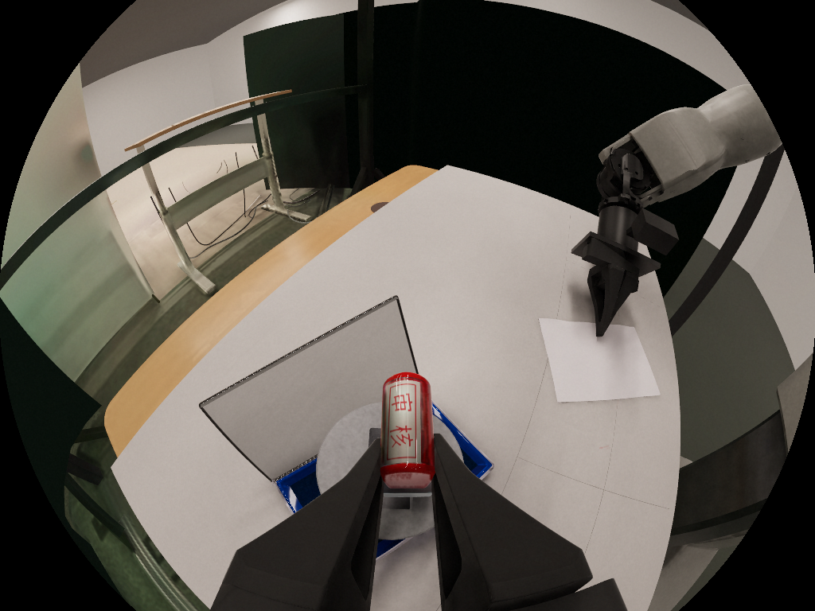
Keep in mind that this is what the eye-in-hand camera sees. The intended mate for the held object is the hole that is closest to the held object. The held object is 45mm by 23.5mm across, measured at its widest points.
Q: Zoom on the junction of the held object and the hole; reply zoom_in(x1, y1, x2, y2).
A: zoom_in(290, 380, 480, 570)
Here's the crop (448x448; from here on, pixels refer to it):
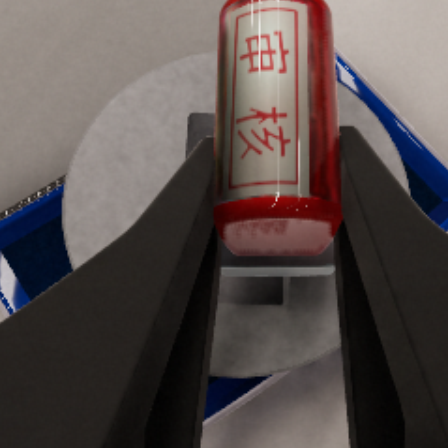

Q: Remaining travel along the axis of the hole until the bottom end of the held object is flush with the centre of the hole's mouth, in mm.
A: Hard to tell from nearly end-on: probably 4 to 20 mm. A look from the side would help.
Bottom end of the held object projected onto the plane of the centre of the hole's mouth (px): x=274, y=184

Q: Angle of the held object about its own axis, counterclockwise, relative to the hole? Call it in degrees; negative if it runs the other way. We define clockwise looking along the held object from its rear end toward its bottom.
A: 1

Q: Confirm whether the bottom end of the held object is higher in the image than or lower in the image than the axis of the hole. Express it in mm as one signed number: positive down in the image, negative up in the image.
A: -5.6
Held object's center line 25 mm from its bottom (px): x=276, y=144
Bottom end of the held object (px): x=275, y=177
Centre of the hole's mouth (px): x=235, y=207

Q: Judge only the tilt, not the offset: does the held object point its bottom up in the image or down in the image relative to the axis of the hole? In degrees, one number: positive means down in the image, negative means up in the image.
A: 2
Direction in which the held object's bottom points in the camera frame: [-0.01, 0.71, 0.71]

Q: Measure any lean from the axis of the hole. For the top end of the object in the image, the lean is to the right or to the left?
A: left

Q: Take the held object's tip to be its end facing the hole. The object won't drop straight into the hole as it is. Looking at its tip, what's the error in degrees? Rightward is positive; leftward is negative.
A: +2°
